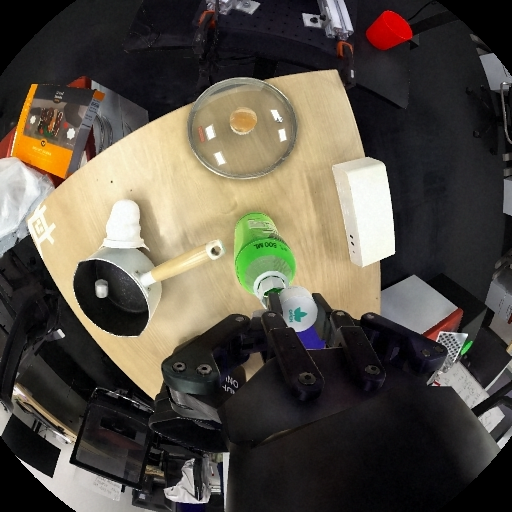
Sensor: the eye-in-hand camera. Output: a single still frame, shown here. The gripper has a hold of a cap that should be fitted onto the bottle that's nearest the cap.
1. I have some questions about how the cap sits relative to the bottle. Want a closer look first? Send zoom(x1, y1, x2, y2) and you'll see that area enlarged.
zoom(230, 240, 330, 340)
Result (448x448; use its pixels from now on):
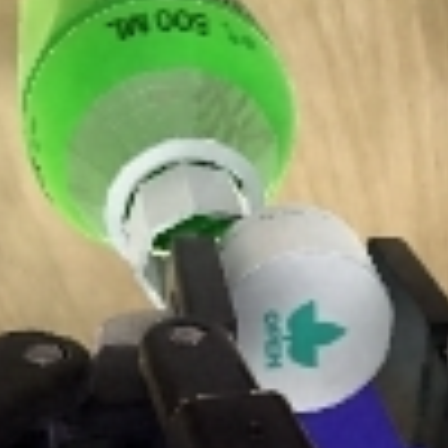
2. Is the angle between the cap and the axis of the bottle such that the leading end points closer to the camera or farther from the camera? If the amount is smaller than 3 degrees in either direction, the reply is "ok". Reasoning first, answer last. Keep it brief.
Leading end at (285, 281)
20 mm back along its center line: (304, 334)
If it were straight, that would be at (313, 351)
The difference has a component of 18.1 px closer to the camera
At about 4.62 px/mm, that's 18.1 / 4.62 = 3.9 mm
Its back end leans asin(3.9 / 20) = 11° that way, so its leading end points farther from the camera
So: Farther
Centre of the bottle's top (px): (200, 263)
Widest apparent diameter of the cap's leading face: 167 px
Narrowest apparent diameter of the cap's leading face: 148 px
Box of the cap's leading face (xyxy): [202, 202, 367, 354]
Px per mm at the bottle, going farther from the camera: 4.4
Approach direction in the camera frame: [-0.08, -0.38, 0.92]
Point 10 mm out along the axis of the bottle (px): (209, 295)
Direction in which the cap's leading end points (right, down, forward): [0.01, -0.22, 0.98]
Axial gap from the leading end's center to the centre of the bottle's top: 9.2 mm
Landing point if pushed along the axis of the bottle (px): (274, 253)
